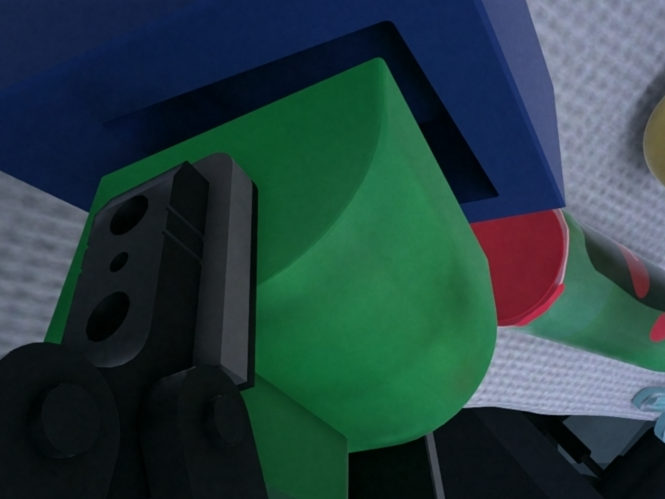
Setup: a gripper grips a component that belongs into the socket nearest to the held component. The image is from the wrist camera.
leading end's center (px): (309, 223)
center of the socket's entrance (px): (316, 163)
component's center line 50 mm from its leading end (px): (295, 452)
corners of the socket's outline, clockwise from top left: (99, 124), (390, 18), (500, 196), (278, 238)
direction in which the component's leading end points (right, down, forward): [0.02, -0.81, 0.59]
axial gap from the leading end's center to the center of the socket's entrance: 13.0 mm
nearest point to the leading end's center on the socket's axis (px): (313, 217)
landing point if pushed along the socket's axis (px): (312, 171)
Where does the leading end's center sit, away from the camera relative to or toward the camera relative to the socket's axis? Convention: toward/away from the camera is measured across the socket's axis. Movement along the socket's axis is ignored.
away
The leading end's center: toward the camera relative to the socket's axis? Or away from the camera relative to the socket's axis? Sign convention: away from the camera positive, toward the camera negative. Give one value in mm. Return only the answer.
+3.6
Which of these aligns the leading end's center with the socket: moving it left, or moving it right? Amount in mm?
right, 0.8 mm
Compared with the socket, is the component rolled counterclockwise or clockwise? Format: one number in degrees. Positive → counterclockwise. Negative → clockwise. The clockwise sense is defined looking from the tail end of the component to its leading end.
-1.0
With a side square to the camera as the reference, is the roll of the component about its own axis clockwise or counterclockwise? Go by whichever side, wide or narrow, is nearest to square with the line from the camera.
counterclockwise
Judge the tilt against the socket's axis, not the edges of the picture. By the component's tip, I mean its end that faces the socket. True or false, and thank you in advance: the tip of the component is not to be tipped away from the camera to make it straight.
True
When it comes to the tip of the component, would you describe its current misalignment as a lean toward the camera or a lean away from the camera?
Away
